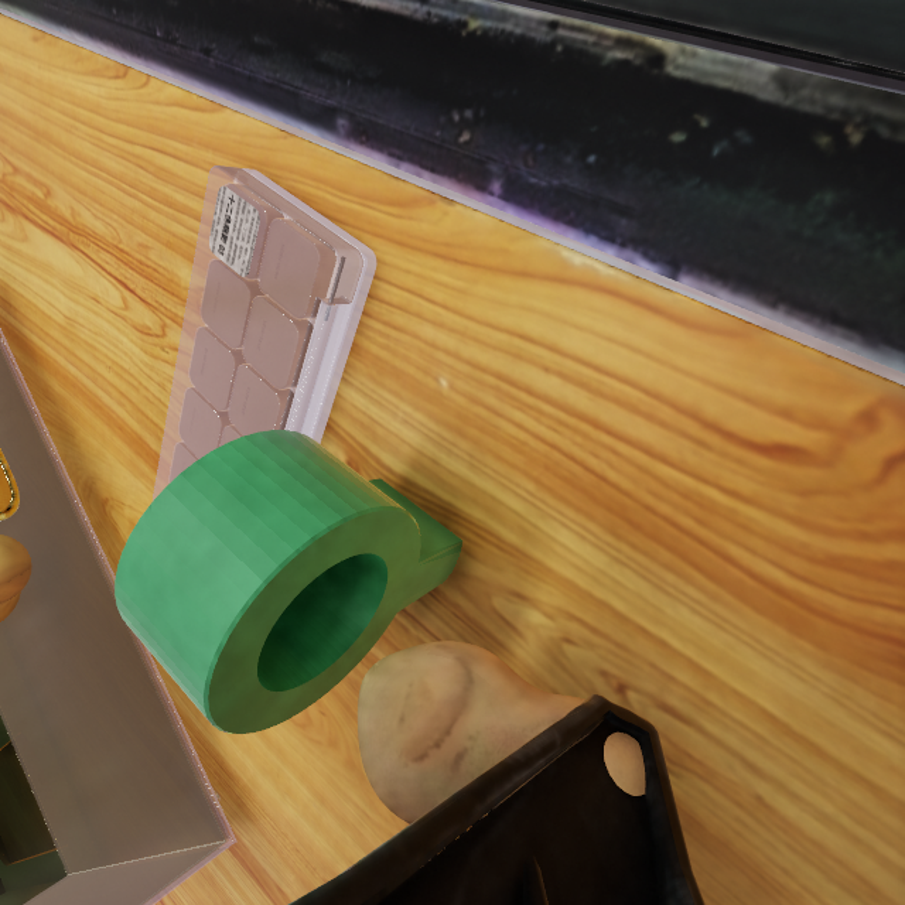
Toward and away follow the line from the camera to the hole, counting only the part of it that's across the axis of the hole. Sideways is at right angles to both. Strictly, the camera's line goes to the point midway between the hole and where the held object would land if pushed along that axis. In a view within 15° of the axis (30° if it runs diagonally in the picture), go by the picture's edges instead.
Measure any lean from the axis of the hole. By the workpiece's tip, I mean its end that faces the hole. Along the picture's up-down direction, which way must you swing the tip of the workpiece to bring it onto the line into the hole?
Upward
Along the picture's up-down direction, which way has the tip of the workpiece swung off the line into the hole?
Downward
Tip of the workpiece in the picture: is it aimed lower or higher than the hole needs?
lower
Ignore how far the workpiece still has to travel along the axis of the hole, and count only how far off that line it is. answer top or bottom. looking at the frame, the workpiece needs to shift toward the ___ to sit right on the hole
top
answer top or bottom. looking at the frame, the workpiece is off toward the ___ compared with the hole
bottom
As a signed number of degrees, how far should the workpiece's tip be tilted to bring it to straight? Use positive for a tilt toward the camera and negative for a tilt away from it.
-8°
